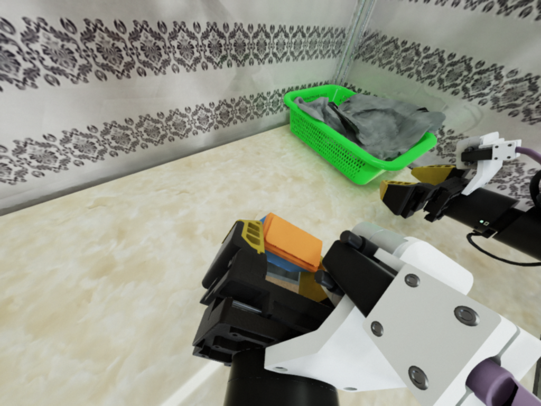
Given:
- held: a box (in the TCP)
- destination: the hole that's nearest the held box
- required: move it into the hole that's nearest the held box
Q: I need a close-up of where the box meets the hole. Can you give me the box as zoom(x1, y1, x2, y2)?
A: zoom(220, 190, 330, 300)
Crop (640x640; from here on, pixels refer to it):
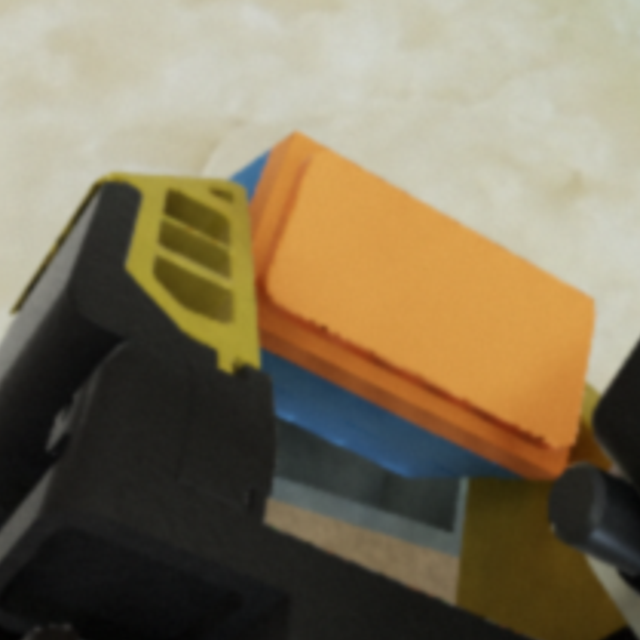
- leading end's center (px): (301, 338)
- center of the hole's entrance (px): (331, 394)
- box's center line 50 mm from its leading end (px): (436, 301)
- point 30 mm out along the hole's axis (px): (410, 384)
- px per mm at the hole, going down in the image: 5.1
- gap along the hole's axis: 1.4 mm
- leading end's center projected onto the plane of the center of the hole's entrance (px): (298, 339)
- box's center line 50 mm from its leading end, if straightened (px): (438, 304)
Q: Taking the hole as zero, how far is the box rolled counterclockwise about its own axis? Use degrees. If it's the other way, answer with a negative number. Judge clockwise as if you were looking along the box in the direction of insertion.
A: -6
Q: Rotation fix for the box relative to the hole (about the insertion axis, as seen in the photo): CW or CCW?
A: CCW
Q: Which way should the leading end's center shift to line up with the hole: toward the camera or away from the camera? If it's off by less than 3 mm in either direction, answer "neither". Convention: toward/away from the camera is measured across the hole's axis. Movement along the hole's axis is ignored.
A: away
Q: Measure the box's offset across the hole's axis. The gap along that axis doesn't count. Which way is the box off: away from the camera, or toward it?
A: toward
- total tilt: 1 deg
